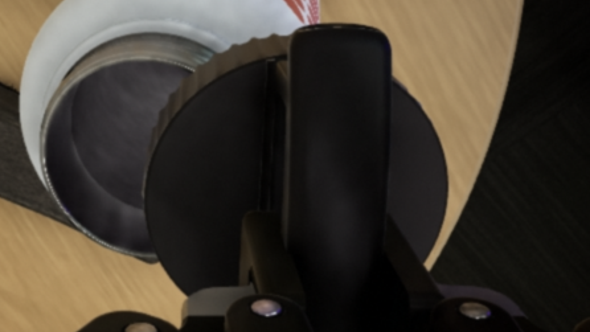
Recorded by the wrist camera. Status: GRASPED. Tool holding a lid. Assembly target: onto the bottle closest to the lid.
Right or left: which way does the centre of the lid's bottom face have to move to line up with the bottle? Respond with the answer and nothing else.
Left
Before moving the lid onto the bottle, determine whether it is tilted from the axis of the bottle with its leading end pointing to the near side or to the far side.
Far side
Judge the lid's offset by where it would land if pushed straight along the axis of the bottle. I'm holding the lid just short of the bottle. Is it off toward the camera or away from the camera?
It's off toward the camera.
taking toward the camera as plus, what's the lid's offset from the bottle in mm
+11 mm
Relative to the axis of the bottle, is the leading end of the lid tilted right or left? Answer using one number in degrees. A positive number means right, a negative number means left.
-9
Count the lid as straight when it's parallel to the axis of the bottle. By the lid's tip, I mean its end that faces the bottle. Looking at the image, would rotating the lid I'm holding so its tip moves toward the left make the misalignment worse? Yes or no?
Yes
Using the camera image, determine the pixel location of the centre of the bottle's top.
(145, 161)
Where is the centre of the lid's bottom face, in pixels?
(283, 169)
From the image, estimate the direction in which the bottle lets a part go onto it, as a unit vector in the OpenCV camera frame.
[0.16, -0.37, 0.92]
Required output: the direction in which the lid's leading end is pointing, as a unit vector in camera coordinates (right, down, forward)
[0.00, -0.35, 0.93]
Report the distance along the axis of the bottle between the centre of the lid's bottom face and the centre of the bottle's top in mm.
6 mm
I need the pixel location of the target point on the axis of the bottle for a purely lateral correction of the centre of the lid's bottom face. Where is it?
(141, 170)
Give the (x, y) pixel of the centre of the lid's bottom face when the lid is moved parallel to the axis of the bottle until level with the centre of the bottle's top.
(284, 161)
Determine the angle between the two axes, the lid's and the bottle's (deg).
9 degrees
